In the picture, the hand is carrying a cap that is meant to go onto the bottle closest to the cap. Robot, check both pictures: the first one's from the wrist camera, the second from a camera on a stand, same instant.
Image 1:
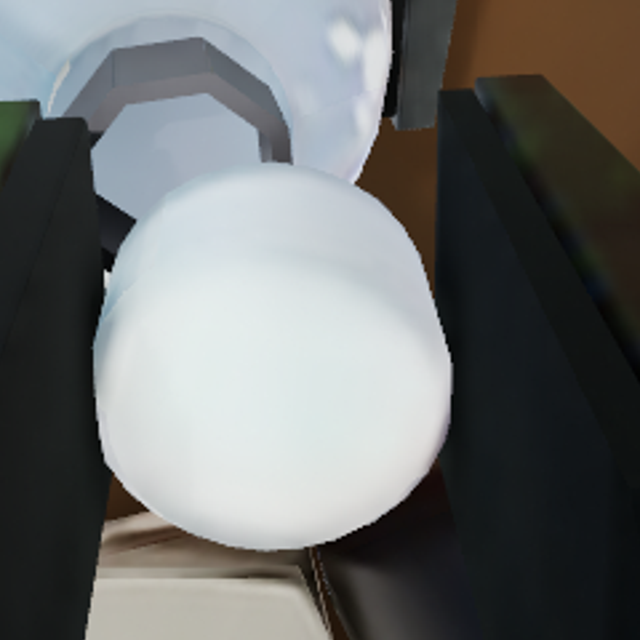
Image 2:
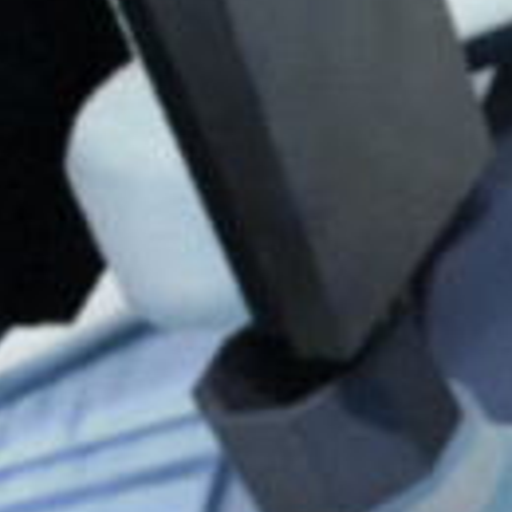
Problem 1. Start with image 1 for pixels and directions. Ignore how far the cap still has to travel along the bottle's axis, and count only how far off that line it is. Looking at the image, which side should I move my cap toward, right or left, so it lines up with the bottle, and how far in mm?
Left, 3.8 mm
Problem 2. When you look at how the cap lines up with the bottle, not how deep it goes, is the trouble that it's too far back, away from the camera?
Yes
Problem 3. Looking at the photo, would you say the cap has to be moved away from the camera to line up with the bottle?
No
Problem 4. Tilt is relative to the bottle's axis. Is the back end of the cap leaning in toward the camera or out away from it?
toward
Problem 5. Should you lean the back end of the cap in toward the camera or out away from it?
away
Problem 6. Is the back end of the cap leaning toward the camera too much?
Yes
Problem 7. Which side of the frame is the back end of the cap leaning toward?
Left
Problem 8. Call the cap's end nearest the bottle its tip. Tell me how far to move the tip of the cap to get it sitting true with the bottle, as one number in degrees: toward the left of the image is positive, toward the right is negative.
7.1°
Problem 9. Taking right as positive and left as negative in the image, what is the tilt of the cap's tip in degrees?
7.1°
